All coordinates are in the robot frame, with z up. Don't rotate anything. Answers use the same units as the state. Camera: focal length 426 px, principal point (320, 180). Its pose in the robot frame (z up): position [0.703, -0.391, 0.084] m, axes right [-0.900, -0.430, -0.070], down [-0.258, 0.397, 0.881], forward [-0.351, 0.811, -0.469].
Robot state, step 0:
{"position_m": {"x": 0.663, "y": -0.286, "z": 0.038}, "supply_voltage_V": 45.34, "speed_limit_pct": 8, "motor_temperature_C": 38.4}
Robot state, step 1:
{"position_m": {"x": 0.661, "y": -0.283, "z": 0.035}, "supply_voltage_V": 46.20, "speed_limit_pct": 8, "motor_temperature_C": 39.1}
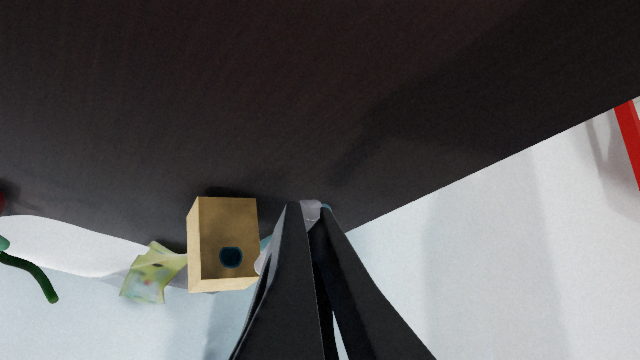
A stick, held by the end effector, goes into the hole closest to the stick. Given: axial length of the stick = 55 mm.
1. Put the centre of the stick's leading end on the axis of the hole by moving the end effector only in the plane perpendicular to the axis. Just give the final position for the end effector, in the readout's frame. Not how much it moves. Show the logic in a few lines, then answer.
Now at {"x": 0.661, "y": -0.283, "z": 0.035}
Move by {"x": 0.008, "y": 0.000, "z": -0.008}
x: 0.661 + 0.008 = 0.669
y: -0.283 + 0.000 = -0.283
z: 0.035 - 0.008 = 0.027
So: {"x": 0.669, "y": -0.283, "z": 0.027}
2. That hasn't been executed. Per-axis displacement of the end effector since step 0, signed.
{"x": -0.002, "y": 0.003, "z": -0.003}
